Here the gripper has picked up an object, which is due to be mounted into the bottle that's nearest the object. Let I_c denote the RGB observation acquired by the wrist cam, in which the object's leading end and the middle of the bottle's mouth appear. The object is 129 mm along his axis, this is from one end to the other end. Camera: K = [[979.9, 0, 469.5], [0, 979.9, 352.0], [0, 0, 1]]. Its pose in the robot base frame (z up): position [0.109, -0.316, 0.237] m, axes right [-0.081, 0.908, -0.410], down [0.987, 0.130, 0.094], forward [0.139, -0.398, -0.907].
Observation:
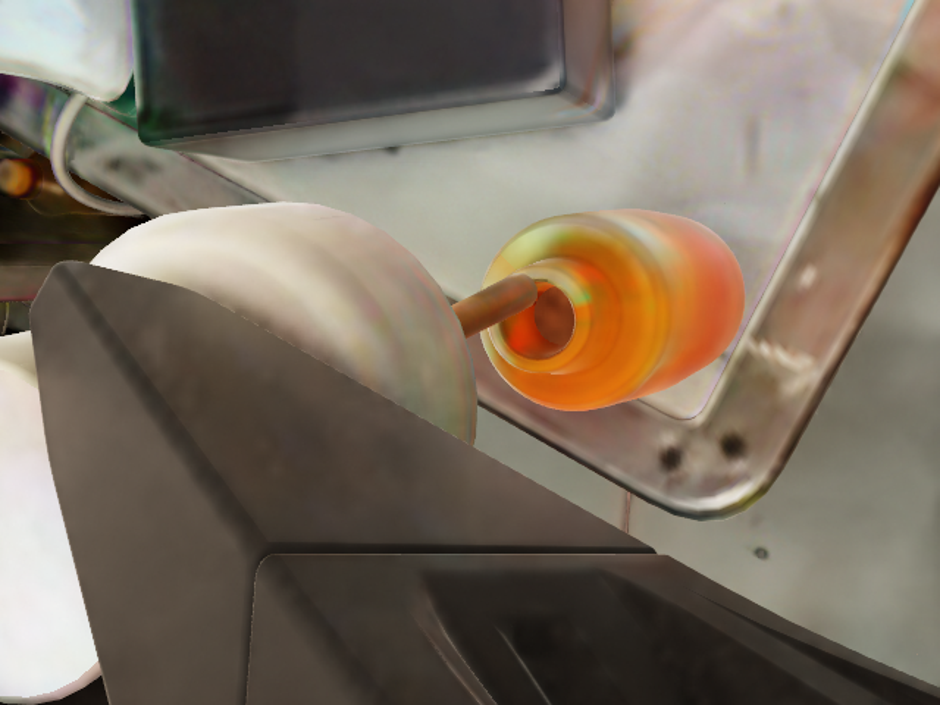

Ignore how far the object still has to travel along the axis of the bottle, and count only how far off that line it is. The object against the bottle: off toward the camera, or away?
away
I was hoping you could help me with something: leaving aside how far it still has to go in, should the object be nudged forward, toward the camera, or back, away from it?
forward
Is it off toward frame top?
Yes
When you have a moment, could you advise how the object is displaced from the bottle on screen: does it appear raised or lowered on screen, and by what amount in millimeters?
Raised, 5.7 mm
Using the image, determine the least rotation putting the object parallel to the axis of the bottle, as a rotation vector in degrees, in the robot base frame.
[6, -4, 0]
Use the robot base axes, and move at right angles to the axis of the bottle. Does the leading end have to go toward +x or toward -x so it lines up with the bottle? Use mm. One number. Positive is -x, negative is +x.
-5.3
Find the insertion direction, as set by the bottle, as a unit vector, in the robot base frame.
[0.00, 0.00, -1.00]
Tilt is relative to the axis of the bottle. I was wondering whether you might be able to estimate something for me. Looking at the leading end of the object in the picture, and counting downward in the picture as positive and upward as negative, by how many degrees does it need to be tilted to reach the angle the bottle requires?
+5°
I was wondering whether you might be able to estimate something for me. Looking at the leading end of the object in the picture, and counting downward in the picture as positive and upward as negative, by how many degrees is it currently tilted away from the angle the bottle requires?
-5°
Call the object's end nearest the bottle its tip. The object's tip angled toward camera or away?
away
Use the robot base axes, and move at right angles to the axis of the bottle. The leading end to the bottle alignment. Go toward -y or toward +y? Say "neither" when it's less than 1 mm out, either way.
+y
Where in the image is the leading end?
(521, 291)
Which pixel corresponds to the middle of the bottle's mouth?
(536, 319)
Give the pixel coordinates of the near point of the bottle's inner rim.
(574, 314)
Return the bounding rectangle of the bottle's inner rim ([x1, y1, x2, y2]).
[500, 281, 574, 358]
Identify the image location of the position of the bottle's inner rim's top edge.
(531, 280)
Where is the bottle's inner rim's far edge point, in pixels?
(500, 324)
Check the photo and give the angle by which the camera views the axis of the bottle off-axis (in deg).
21 degrees
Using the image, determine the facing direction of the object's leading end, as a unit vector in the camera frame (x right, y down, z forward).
[0.31, -0.17, 0.93]
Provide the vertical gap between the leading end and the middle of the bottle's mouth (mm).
3.6 mm
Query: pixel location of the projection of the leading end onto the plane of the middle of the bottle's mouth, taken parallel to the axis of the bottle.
(527, 290)
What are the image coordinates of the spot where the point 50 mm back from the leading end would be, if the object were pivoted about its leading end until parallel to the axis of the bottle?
(388, 304)
